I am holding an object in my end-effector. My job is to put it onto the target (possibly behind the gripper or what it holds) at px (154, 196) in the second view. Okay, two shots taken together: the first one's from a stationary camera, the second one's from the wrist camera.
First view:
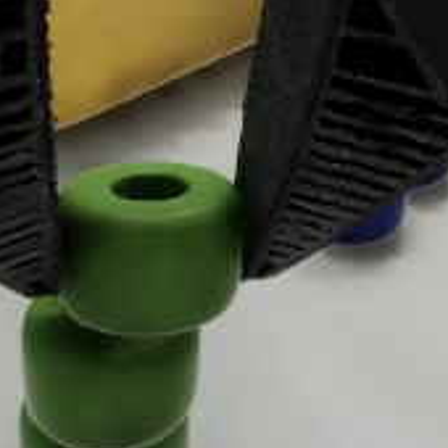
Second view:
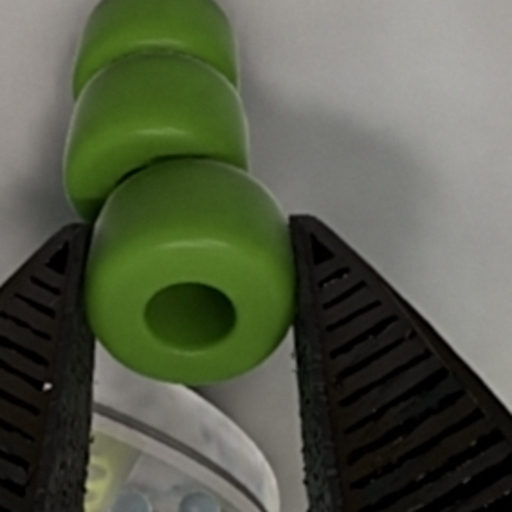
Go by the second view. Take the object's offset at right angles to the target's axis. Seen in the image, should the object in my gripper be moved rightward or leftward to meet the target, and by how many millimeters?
Leftward, 5.7 mm
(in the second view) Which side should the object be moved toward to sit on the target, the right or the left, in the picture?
left
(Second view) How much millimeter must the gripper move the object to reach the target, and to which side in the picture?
5.7 mm to the left
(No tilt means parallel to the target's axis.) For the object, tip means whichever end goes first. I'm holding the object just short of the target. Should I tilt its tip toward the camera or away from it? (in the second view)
Toward the camera.
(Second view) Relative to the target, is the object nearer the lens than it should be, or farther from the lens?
Farther
